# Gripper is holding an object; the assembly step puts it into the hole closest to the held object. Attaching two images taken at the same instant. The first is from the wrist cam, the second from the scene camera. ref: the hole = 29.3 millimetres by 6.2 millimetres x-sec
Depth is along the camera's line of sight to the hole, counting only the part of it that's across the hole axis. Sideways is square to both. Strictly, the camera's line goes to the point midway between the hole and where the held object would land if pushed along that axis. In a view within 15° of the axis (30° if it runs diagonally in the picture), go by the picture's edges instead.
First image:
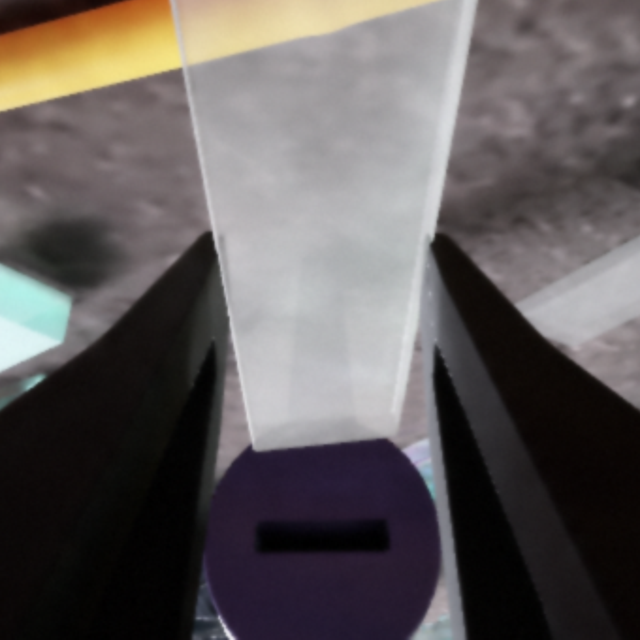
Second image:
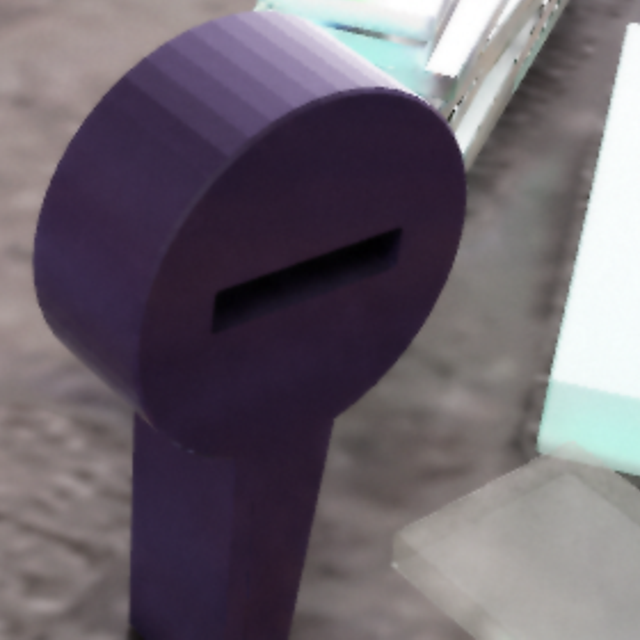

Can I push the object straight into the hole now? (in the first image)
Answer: Not yet. Roll the object 5.1° clockwise, as seen from its rear end. Shift the object 9.8 mm toward the camera. Then push it straight in.
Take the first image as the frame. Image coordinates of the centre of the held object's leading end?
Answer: [324, 432]
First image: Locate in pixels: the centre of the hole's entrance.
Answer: [322, 535]
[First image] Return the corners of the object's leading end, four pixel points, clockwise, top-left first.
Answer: [252, 426], [393, 412], [397, 437], [253, 452]
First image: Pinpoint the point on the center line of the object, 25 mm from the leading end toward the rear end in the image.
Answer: [324, 379]
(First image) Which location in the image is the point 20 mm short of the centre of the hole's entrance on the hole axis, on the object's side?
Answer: [322, 508]
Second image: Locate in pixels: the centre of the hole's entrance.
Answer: [308, 279]
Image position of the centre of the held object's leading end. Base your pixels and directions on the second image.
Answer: [482, 499]
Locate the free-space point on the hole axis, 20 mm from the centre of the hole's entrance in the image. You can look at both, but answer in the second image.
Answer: [415, 365]
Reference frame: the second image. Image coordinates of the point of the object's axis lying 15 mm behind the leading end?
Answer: [573, 573]
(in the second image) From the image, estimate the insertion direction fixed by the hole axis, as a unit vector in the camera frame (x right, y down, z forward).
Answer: [-0.59, -0.45, 0.67]
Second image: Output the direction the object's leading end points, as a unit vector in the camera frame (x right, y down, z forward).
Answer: [-0.59, -0.44, 0.67]
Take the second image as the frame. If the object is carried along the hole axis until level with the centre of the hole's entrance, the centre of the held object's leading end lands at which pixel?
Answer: [296, 345]
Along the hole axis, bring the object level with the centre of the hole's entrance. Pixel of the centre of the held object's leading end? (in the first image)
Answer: [324, 488]
